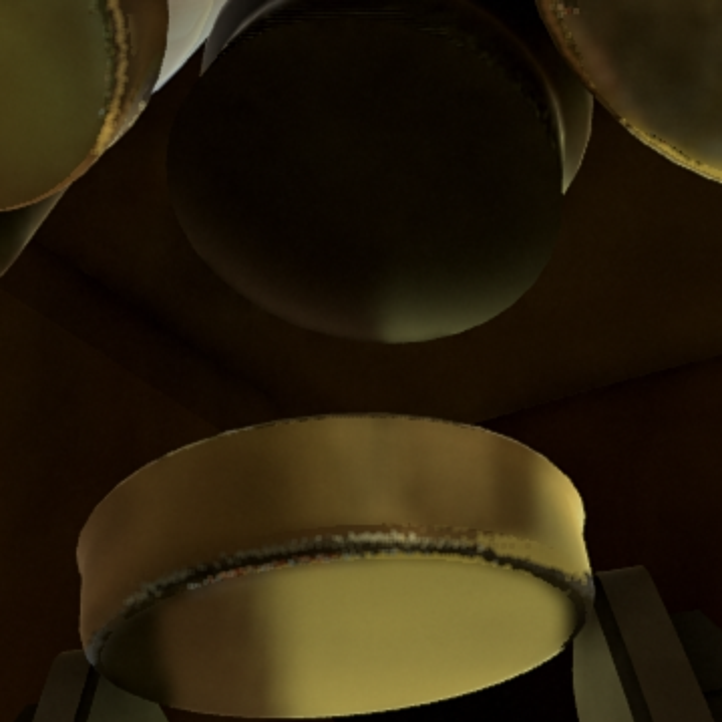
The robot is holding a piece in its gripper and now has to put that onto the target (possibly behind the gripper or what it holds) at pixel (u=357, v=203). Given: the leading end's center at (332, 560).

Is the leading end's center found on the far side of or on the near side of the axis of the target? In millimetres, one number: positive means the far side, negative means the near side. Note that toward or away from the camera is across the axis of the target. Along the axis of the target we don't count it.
+19

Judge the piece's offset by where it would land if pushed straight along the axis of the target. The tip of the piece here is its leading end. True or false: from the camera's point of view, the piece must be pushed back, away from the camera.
False

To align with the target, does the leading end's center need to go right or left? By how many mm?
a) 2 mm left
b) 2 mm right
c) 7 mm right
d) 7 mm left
d

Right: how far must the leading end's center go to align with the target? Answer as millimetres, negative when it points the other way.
-7

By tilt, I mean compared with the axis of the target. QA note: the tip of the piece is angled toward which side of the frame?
Left

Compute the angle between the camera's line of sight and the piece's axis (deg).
65°

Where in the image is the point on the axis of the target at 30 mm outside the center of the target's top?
(288, 411)

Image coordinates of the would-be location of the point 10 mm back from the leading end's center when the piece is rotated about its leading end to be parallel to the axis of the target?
(312, 650)

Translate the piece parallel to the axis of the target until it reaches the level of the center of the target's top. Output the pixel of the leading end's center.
(385, 336)

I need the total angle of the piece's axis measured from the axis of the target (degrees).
16°
